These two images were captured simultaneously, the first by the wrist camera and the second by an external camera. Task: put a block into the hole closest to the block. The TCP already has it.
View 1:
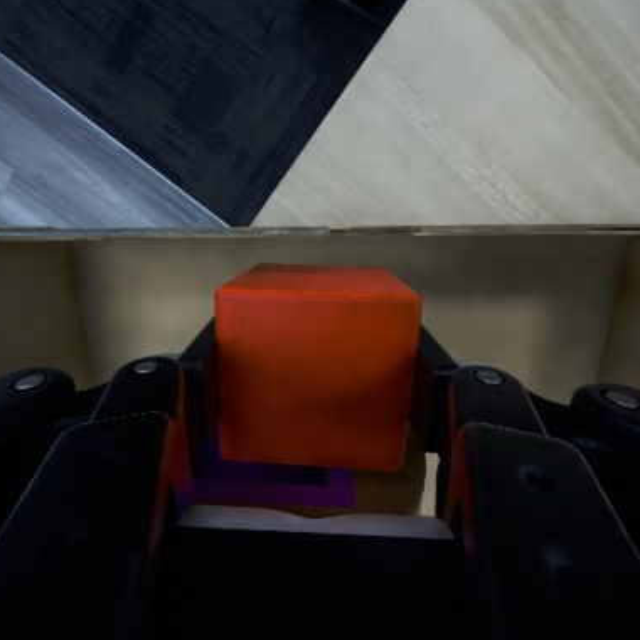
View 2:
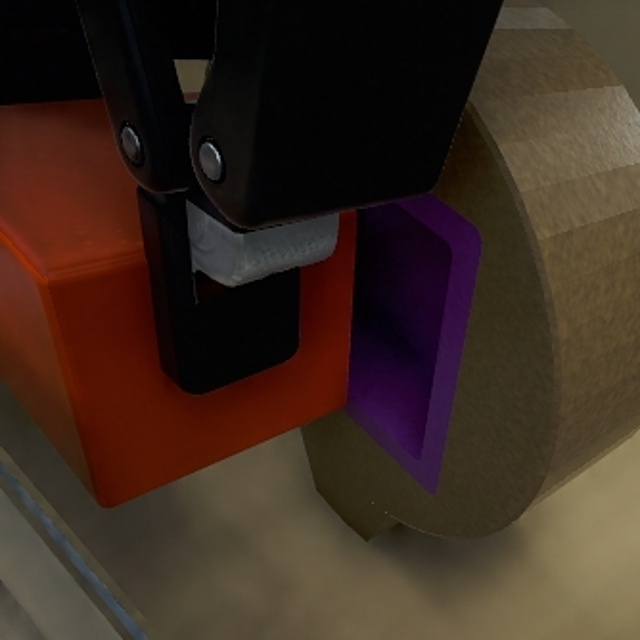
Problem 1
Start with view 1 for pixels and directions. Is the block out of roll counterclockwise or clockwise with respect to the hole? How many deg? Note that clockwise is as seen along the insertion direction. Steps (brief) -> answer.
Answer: Across its leading end, its midline runs from [242, 410] to [385, 419]
Matched to the hole, that would run from [241, 410] to [385, 418]
So it's rolled about 1° clockwise
Answer: 1° clockwise

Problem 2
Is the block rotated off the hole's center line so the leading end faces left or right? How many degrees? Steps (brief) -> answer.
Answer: Leading end at [313, 414]
50 mm back along its center line: [318, 276]
If it were straight, that would be at [318, 276]
The difference has a component of 0.3 px right
At about 3.1 px/mm, that's 0.3 / 3.1 = 0.1 mm
Its back end leans asin(0.1 / 50) = 0° that way
Answer: 0°
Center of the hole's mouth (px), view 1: [251, 418]
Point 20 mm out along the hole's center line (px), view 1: [250, 366]
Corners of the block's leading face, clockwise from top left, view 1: [256, 376], [374, 383], [403, 475], [218, 462]
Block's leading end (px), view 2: [283, 255]
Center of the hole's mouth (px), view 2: [349, 296]
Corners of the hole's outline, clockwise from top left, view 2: [270, 109], [453, 246], [420, 464], [277, 330]
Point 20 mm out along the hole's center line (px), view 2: [257, 325]
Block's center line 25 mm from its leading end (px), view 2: [163, 286]
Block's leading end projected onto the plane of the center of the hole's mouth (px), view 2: [288, 254]
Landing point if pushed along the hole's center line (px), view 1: [312, 417]
